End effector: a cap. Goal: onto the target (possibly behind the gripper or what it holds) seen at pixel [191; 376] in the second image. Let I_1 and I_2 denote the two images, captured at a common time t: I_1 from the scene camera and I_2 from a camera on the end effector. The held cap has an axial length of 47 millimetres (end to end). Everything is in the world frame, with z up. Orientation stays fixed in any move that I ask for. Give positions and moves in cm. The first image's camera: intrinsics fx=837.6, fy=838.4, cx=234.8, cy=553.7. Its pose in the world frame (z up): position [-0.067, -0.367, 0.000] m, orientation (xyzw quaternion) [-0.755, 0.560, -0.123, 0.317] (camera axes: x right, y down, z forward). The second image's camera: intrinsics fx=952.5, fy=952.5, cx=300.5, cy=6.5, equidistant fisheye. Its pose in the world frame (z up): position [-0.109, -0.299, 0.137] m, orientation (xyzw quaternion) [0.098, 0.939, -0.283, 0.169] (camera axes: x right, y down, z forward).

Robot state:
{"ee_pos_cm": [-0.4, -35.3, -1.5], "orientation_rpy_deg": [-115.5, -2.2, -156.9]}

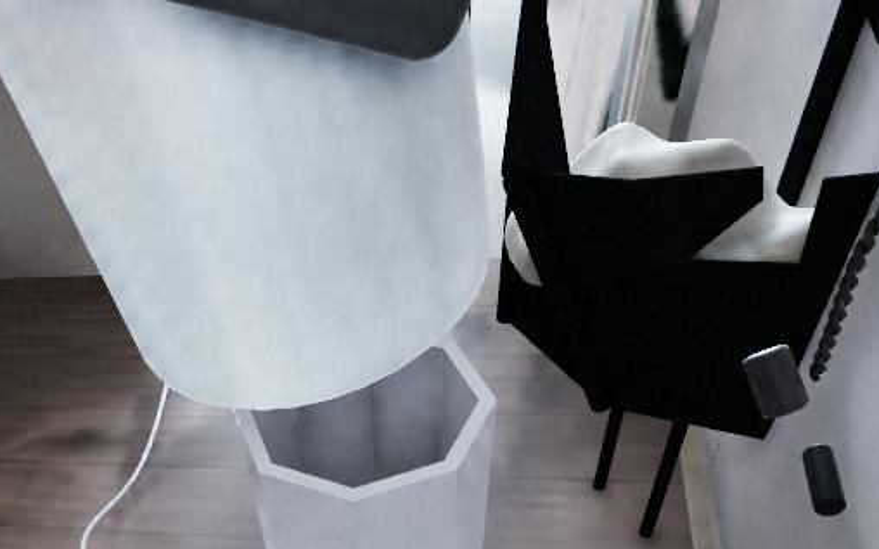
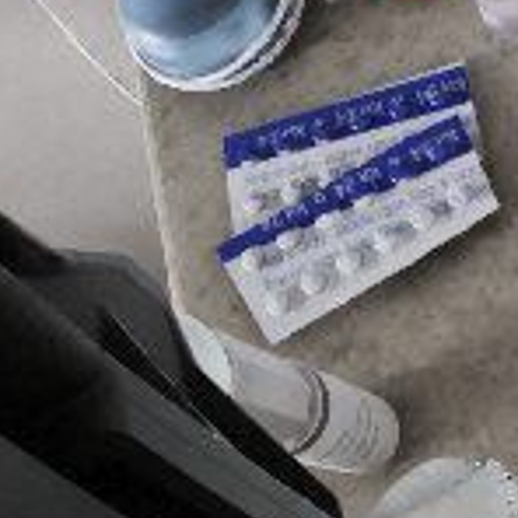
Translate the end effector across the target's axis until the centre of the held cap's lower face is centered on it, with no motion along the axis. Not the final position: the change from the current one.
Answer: [0.1, -0.3, 0.0]
